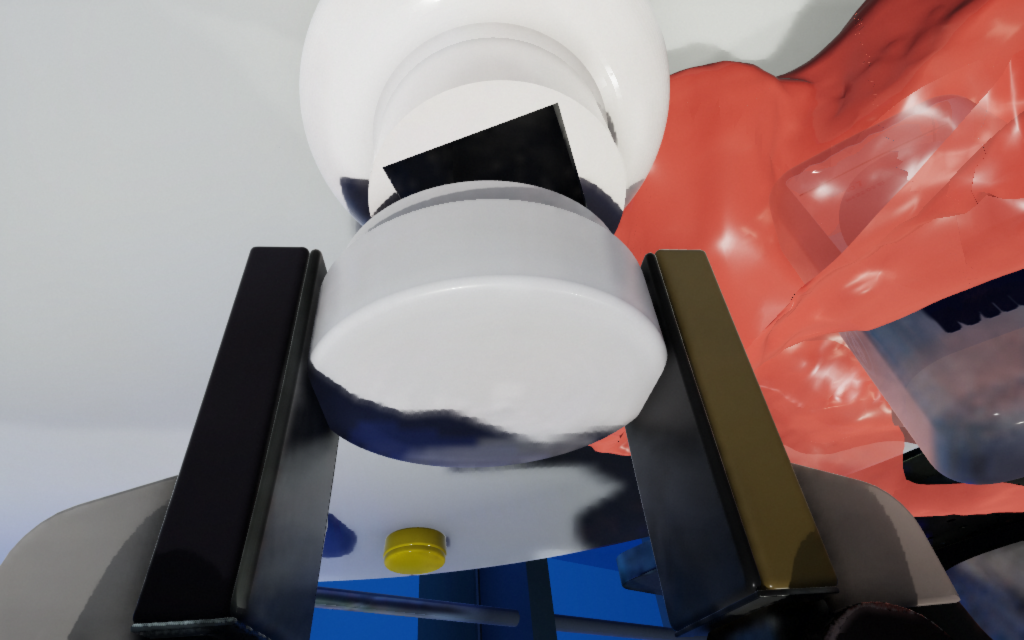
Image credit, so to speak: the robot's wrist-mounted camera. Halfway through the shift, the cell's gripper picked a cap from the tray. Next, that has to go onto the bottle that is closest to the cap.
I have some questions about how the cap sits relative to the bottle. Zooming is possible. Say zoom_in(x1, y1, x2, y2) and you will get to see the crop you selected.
zoom_in(100, 10, 660, 570)
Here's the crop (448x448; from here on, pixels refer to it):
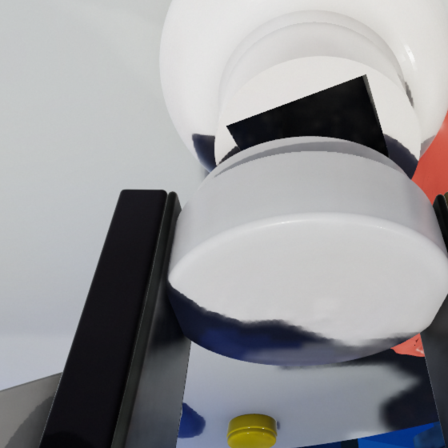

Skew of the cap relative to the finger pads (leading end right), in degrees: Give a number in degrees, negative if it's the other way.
-1

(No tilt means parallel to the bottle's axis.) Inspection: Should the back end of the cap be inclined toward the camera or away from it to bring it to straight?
The back end should be inclined 7° toward the camera.

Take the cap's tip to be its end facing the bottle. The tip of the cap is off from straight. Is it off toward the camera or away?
toward

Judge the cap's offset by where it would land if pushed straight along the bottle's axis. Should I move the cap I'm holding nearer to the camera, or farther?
I should move it nearer.

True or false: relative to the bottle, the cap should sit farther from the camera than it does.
False

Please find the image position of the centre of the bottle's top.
[319, 160]

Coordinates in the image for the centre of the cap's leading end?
[307, 227]

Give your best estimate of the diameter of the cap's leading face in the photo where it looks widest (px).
228 px

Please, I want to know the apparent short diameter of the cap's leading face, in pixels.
150 px

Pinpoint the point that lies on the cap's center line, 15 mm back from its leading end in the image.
[312, 308]

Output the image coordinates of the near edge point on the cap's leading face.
[296, 136]

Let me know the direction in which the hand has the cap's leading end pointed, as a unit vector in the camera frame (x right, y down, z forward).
[-0.08, -0.79, 0.60]

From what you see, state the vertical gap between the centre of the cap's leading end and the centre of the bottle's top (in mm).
5.2 mm

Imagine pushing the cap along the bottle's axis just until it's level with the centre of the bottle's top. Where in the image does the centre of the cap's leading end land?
[305, 206]

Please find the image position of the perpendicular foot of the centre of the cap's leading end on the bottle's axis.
[321, 180]
